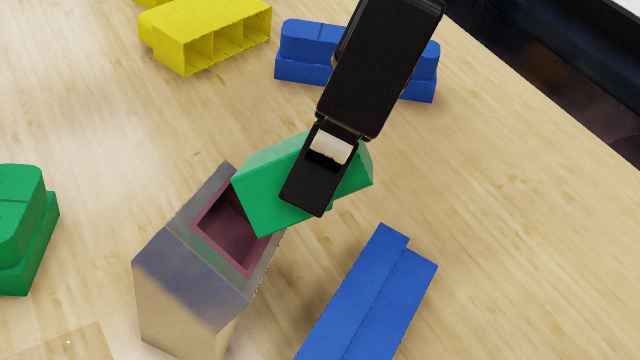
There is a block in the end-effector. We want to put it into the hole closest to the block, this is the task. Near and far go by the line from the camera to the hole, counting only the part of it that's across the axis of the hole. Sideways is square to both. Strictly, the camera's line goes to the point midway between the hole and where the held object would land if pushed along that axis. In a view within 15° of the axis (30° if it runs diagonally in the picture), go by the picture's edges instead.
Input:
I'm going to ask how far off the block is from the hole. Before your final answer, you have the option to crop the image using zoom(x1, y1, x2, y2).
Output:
zoom(130, 30, 380, 280)
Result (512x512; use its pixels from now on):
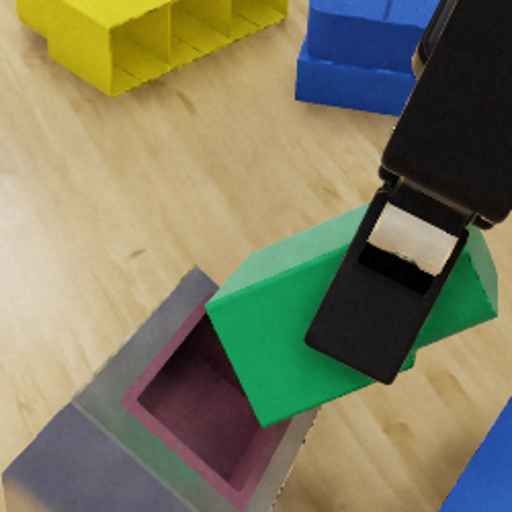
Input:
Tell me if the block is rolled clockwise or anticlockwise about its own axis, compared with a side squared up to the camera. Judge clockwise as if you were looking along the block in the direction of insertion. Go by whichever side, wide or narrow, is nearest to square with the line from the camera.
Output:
anticlockwise
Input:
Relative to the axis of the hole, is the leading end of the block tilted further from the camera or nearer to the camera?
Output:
nearer
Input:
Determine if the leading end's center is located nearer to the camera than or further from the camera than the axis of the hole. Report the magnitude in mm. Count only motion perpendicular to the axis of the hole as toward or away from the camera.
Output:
further, 2.1 mm
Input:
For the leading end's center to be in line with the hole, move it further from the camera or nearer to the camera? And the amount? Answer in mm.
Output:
nearer, 2.1 mm
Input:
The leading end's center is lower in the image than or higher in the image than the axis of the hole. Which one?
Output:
higher
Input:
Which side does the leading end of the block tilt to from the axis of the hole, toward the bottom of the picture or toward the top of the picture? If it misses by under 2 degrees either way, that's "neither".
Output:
up
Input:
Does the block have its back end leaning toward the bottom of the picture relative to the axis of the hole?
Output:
yes
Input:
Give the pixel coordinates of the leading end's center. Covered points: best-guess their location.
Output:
(256, 334)
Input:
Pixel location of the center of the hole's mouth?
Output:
(225, 391)
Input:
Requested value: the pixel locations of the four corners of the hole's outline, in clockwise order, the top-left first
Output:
(212, 303), (299, 384), (239, 494), (135, 400)
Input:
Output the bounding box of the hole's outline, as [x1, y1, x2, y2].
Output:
[135, 303, 299, 494]
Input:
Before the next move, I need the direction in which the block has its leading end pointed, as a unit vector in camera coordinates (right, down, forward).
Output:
[-0.91, 0.38, 0.16]
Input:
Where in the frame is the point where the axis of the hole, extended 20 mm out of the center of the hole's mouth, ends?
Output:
(277, 339)
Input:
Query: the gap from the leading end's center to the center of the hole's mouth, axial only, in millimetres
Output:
16.2 mm
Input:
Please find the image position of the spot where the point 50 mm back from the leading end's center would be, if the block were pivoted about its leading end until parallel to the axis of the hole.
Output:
(393, 196)
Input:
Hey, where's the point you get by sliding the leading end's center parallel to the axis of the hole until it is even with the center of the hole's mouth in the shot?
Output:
(214, 375)
